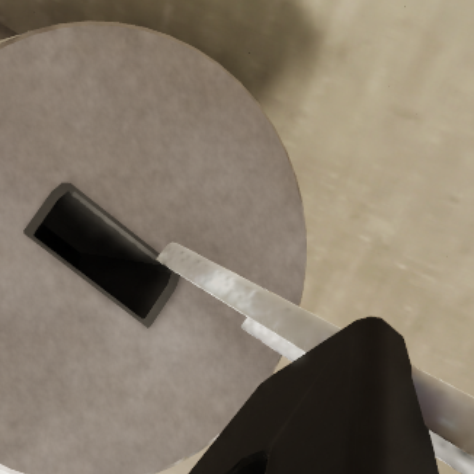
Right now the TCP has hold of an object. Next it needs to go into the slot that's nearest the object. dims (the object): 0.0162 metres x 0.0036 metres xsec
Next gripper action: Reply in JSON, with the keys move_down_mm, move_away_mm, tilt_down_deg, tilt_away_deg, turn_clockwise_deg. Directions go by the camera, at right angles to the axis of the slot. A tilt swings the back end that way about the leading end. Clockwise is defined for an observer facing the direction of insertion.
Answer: {"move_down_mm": -1.9, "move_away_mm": -11.1, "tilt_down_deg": -5, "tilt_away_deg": 11, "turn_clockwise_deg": -1}
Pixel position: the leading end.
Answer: (207, 284)
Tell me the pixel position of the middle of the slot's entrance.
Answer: (106, 253)
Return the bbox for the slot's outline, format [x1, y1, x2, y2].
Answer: [32, 185, 176, 320]
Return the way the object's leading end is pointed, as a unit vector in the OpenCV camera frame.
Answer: [-0.22, -0.06, 0.97]
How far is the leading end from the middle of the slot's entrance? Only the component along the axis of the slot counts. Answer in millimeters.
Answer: 11.8 mm
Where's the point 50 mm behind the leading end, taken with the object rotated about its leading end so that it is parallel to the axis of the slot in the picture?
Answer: (414, 321)
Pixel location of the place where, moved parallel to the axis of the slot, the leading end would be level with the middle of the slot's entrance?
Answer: (173, 278)
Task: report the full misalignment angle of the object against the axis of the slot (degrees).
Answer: 12°
